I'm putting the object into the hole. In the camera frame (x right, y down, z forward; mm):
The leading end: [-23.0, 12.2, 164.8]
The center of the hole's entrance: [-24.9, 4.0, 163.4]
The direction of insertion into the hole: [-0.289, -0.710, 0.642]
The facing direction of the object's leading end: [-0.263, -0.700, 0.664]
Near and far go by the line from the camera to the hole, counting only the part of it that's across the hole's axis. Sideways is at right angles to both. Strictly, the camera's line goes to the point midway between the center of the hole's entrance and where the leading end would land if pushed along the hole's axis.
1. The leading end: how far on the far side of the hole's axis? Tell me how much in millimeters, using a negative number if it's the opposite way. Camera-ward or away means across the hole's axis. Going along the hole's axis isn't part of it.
6.6
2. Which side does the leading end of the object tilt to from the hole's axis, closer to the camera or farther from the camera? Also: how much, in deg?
1° farther
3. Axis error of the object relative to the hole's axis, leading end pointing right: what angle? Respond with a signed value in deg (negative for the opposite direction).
1
